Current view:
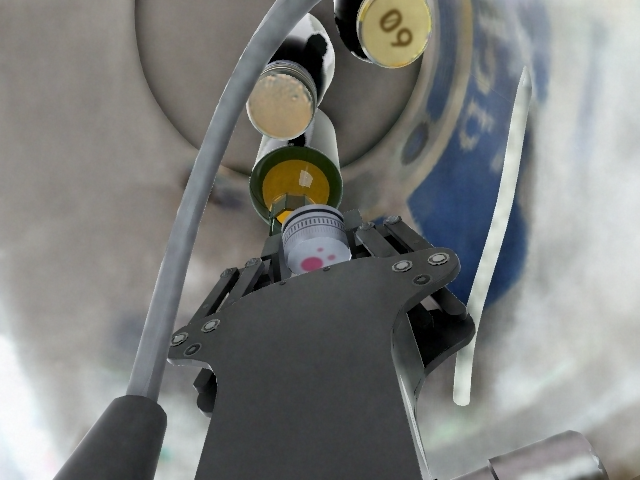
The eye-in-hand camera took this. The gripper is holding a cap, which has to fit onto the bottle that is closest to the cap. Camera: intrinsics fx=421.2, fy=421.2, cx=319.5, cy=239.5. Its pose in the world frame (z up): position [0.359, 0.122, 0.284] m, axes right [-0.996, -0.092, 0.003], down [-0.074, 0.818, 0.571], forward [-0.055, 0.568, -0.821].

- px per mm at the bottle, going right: 2.2

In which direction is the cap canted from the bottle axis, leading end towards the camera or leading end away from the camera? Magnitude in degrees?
towards, 11°

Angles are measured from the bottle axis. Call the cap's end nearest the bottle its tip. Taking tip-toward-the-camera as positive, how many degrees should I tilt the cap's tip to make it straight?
-11 degrees

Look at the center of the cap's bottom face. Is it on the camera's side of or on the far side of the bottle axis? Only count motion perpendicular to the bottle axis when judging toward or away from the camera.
camera's side

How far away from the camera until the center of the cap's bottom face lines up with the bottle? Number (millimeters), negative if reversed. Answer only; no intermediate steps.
4
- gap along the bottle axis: 4 mm
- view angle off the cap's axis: 45°

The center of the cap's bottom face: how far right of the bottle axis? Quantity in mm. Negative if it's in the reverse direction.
9
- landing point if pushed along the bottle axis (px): (313, 223)
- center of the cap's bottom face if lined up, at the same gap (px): (292, 234)
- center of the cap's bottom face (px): (313, 228)
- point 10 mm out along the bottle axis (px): (292, 241)
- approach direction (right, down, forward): [0.00, -0.57, 0.82]

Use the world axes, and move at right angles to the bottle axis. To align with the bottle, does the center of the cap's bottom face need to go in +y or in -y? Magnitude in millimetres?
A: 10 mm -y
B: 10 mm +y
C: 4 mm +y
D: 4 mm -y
C

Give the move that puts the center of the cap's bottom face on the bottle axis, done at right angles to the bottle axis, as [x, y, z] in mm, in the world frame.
[9.2, 4.1, 0.0]
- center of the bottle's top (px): (293, 229)

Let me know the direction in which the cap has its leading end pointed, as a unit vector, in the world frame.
[0.14, -0.19, -0.97]
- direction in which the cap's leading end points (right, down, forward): [-0.13, -0.72, 0.68]
